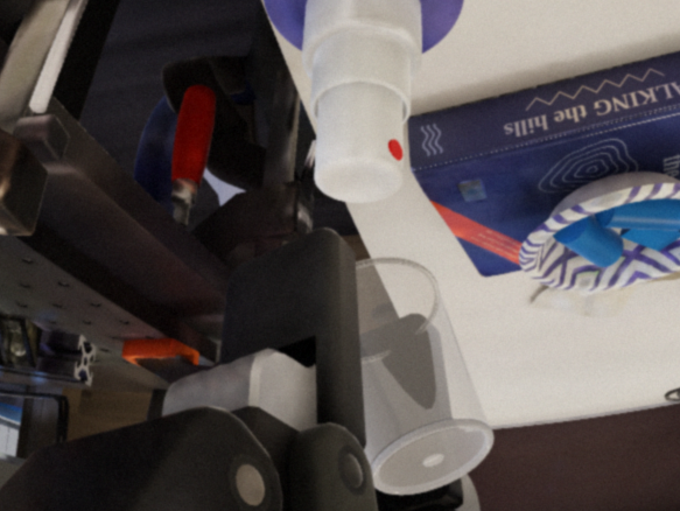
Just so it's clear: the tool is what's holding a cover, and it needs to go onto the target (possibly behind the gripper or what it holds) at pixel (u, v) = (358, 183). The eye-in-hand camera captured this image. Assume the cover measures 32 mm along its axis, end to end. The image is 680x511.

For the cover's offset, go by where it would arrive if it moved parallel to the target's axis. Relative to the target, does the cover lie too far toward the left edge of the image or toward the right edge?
It lies too far toward the right edge.

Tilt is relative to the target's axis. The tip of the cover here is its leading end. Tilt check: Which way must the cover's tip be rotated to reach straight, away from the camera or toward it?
The tip must be rotated 23.8° toward the camera.

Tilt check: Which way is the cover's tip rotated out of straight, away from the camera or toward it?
The tip is rotated 23.8° away from the camera.

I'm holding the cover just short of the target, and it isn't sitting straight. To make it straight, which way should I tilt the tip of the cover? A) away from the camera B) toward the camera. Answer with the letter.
B

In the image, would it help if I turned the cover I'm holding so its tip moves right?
Yes

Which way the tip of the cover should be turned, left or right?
It should be turned to the right.

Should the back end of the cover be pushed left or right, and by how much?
Left, 16.4°

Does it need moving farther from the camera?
Yes.

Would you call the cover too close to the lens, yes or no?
Yes

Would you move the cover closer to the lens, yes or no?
No
